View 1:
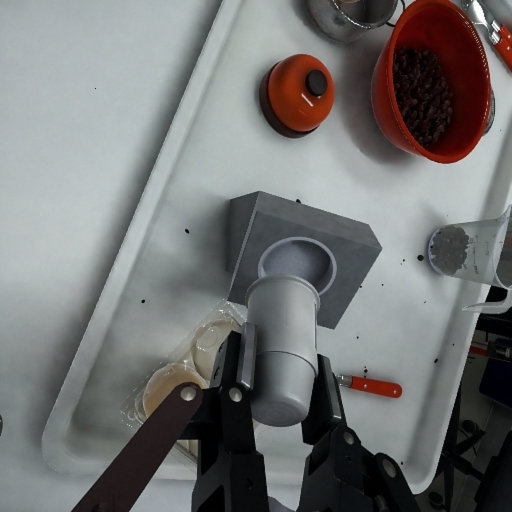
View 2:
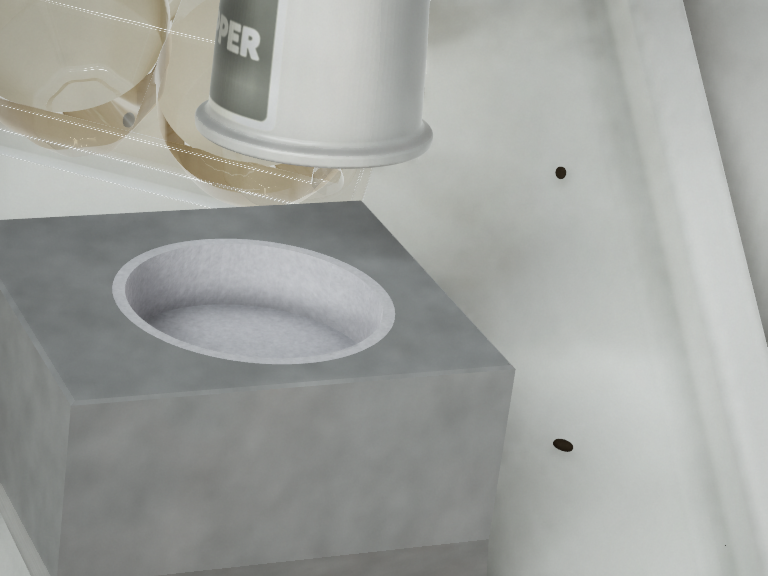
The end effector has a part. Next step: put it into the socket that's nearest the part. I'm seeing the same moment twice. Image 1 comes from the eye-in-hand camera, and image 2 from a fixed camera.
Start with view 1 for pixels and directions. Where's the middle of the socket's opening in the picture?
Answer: x=296, y=271
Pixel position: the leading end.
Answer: x=282, y=301
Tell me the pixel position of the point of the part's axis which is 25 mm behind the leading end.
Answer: x=280, y=332
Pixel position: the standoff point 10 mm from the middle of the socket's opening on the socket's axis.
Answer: x=297, y=279
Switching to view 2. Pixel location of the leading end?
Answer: x=313, y=135
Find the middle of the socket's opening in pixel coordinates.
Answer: x=254, y=298
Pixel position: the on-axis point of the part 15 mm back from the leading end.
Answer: x=319, y=60
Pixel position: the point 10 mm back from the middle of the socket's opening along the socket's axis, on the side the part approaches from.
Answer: x=259, y=252
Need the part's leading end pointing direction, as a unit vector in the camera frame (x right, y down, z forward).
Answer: [-0.09, 0.94, 0.33]
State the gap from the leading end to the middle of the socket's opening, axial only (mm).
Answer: 33 mm
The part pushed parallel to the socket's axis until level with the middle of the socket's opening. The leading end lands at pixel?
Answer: x=295, y=287
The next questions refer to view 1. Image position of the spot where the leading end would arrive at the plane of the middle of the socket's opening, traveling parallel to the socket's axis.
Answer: x=281, y=271
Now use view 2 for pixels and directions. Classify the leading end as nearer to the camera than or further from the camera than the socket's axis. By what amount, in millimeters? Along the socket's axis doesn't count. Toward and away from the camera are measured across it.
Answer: Further, 7 mm
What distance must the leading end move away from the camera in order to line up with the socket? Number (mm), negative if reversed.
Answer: -7
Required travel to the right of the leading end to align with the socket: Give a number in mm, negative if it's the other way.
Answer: -8
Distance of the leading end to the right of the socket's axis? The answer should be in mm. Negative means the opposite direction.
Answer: +8
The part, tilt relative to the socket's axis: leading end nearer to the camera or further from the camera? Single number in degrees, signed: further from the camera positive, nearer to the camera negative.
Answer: -6
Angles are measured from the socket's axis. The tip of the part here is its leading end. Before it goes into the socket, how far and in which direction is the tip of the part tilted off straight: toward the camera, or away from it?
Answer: 6° toward the camera
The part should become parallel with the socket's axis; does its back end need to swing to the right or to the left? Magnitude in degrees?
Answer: Right, 2 degrees
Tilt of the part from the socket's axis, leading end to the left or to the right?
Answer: Right
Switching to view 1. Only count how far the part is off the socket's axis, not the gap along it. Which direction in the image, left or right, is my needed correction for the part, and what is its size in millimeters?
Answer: Right, 11 mm
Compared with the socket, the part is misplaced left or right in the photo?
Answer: Left
